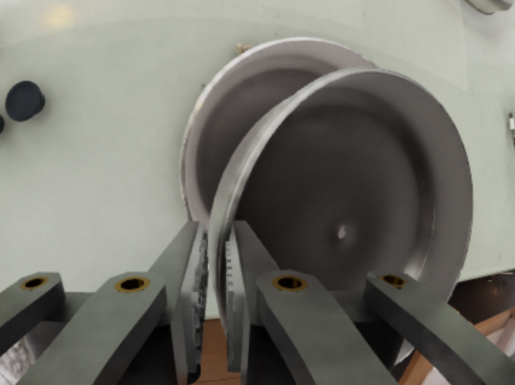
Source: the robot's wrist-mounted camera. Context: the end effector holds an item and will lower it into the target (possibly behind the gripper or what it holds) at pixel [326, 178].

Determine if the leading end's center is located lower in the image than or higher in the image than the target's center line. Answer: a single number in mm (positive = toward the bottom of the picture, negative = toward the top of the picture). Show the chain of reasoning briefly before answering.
Leading end at (340, 233), target at (326, 178)
Gap along the axis ≈ 14.2 mm
Pushed straight in, it lands at (327, 224)
Its miss has a component of 40.7 px toward the bottom of the picture
Scale that way ≈ 1.75 px/mm
Offset = 40.7 / 1.75 = 23.3 mm
Final answer: 23.3
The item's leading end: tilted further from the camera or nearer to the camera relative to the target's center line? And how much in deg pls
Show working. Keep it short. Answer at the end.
Leading end at (340, 233)
30 mm back along its center line: (378, 251)
If it were straight, that would be at (373, 256)
The difference has a component of 2.2 px further from the camera
At about 1.45 px/mm, that's 2.2 / 1.45 = 1.5 mm
Its tail end leans asin(1.5 / 30) = 3° that way, so its leading end points nearer to the camera
Final answer: 3° nearer
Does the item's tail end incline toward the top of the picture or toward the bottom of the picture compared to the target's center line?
Up
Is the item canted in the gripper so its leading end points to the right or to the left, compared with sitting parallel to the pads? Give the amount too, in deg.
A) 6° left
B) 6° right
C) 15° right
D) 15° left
D
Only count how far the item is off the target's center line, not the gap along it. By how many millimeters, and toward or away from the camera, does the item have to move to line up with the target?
14.4 mm toward the camera.
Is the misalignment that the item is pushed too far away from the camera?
Yes
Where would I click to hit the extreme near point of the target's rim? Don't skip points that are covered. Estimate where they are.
(195, 118)
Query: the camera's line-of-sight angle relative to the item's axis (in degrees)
42
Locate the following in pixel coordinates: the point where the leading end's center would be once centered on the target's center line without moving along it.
(339, 183)
